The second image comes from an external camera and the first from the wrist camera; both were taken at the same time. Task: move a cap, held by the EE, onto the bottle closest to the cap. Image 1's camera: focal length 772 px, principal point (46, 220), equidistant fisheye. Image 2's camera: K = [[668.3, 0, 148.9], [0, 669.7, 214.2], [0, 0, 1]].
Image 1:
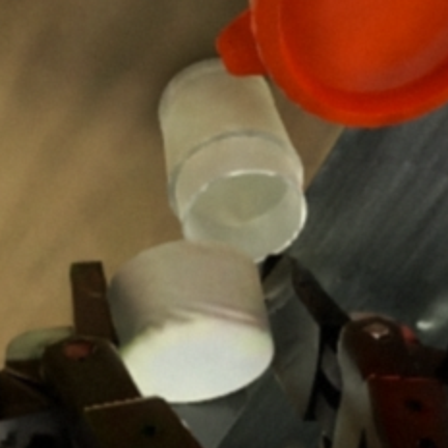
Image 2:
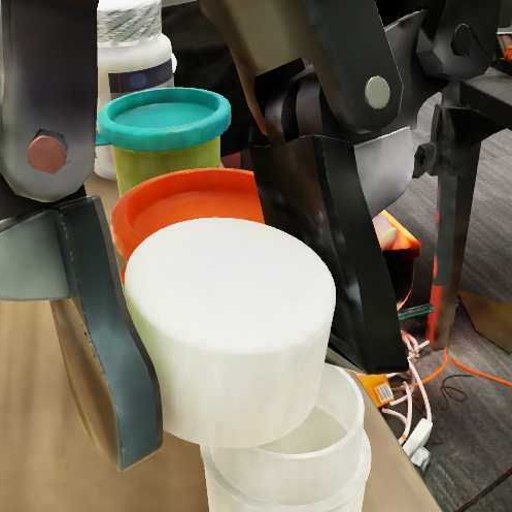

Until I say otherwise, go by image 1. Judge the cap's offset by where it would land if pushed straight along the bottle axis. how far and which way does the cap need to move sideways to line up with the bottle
16 mm right
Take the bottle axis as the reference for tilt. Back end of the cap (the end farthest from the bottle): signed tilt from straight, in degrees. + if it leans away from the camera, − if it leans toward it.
8°
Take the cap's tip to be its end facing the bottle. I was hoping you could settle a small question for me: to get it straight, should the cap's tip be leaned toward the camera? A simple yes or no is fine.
No
